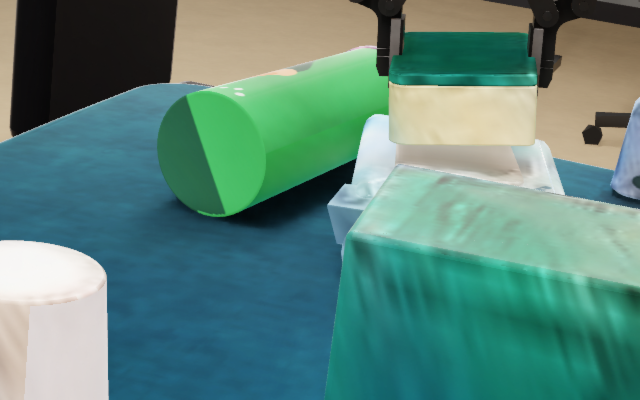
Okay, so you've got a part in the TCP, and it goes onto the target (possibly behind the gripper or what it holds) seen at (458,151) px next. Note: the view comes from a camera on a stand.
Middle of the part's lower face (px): (462, 118)
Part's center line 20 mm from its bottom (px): (463, 82)
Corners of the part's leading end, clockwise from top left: (397, 93), (529, 95), (537, 148), (387, 145)
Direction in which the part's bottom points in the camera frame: [0.01, 0.95, 0.31]
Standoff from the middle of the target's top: 18.2 mm
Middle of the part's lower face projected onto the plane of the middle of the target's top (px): (457, 151)

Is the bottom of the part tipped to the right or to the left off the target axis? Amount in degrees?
Right, 7°

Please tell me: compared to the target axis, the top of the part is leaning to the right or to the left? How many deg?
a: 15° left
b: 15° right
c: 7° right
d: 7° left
d

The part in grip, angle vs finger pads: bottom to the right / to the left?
Right

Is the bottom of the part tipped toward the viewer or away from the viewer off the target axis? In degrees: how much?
Away, 1°

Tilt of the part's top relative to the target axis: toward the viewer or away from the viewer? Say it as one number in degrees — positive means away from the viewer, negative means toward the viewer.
-1
